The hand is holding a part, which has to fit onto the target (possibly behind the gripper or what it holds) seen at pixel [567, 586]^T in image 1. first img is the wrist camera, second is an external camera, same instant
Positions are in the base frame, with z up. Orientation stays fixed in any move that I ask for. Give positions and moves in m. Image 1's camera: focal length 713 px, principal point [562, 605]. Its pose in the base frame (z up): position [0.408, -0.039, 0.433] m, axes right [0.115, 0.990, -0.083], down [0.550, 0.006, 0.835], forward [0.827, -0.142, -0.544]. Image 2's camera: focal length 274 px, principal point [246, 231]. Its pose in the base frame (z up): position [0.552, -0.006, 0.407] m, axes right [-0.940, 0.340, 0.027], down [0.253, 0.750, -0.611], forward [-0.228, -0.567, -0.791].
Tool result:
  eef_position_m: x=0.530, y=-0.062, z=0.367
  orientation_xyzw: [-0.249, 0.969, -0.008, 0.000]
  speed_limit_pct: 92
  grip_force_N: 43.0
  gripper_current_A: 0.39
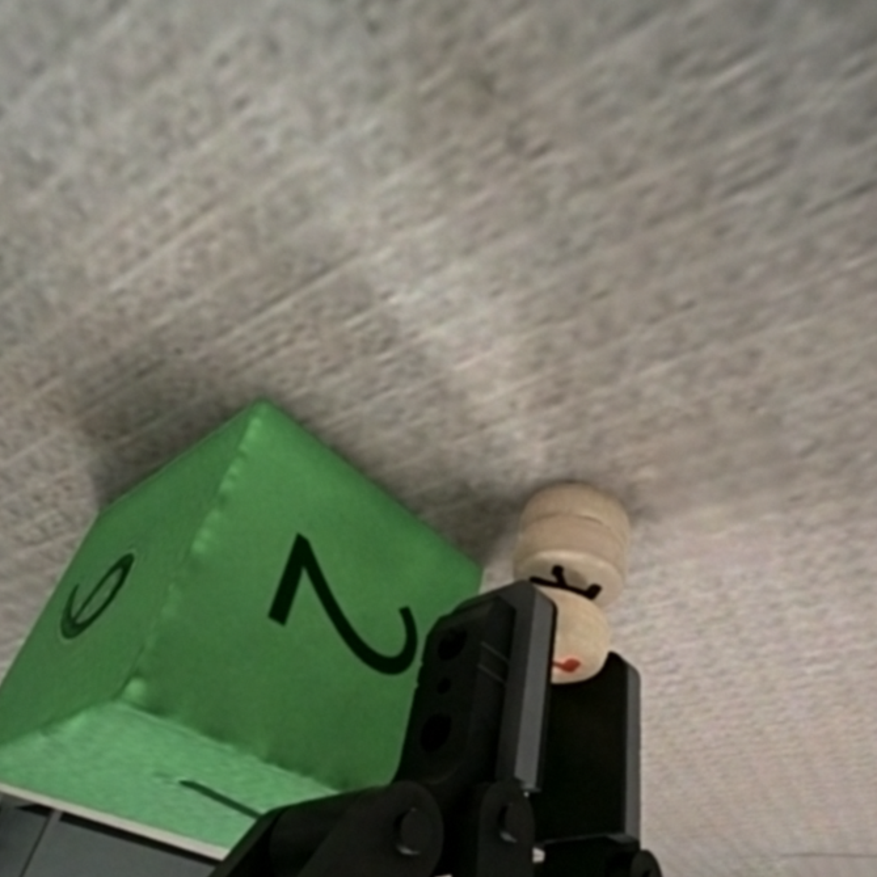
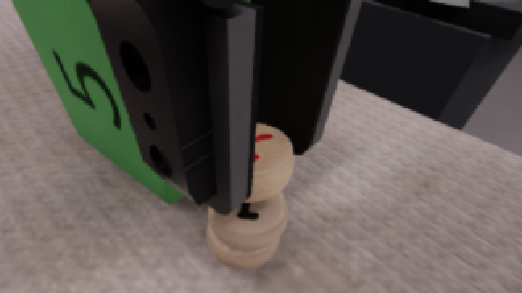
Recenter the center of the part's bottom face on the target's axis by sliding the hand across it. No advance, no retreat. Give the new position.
x=0.530, y=-0.059, z=0.367
